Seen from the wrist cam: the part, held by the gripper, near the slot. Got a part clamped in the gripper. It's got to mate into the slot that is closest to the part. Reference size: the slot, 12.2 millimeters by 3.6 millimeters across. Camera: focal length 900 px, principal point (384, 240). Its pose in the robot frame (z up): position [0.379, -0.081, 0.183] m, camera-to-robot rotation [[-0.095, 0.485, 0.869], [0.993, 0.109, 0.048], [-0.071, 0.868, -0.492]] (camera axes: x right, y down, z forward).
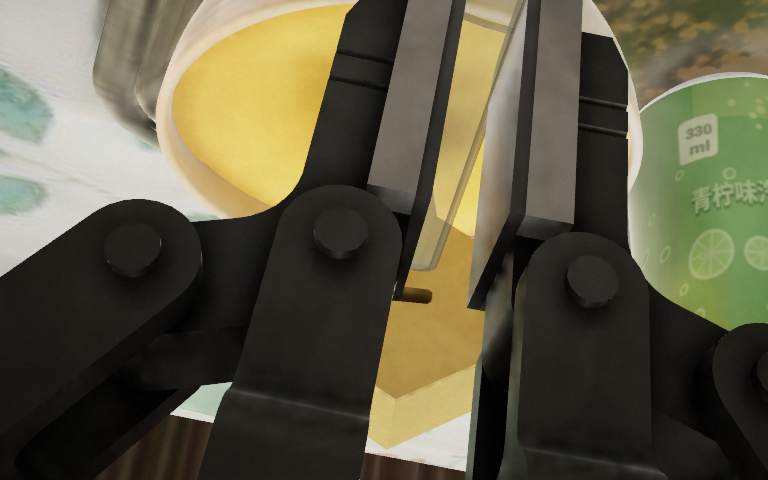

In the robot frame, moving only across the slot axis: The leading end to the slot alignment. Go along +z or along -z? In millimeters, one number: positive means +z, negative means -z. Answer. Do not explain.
-2

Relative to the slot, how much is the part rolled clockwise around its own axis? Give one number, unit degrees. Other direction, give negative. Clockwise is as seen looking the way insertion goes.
12

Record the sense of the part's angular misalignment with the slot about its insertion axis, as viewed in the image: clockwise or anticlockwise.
clockwise

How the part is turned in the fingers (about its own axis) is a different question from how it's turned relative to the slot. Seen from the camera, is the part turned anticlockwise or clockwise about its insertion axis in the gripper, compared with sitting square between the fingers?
Clockwise

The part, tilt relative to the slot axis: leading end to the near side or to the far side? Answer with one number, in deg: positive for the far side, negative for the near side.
1

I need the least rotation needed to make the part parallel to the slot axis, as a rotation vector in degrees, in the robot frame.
[0, -2, 4]

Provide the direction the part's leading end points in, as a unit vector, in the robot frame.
[1.00, -0.02, -0.03]

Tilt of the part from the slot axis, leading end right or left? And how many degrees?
left, 4°

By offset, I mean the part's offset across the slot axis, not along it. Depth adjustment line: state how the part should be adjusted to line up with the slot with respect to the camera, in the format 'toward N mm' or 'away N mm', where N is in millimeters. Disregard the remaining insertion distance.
away 2 mm

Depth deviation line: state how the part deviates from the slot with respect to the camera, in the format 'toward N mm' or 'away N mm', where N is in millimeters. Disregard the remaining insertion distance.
toward 2 mm

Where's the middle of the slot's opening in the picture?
(403, 294)

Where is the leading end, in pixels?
(407, 266)

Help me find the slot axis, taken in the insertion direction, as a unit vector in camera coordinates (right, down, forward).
[-0.05, 0.49, 0.87]

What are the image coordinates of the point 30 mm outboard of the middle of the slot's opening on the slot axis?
(415, 223)

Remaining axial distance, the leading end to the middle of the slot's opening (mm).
16 mm

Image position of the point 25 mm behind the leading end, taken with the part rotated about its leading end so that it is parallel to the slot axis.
(417, 200)

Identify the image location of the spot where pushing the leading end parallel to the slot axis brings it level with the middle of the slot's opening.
(402, 300)
